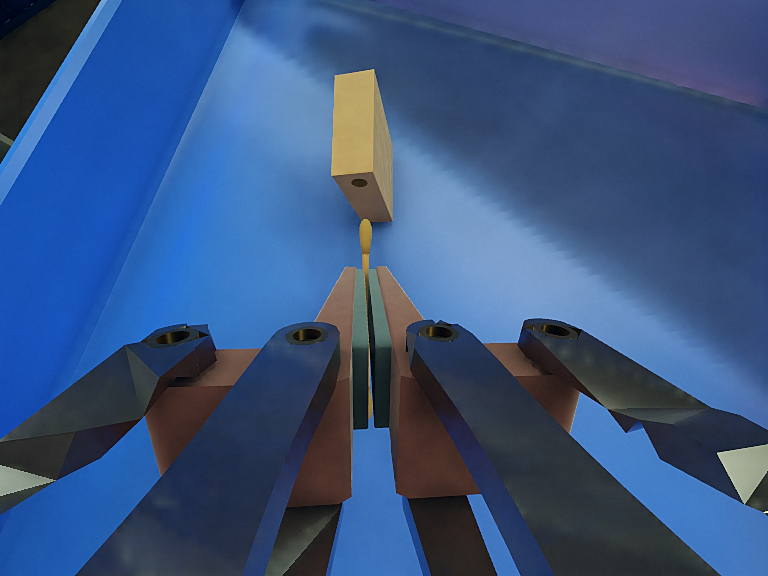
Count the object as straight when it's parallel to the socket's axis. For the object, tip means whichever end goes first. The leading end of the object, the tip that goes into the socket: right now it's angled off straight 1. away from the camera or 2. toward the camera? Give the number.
2

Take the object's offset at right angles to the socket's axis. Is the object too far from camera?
Yes

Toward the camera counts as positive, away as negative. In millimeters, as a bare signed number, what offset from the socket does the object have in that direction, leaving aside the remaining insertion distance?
-3.9

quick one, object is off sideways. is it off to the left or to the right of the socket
to the right

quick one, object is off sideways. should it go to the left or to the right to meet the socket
to the left
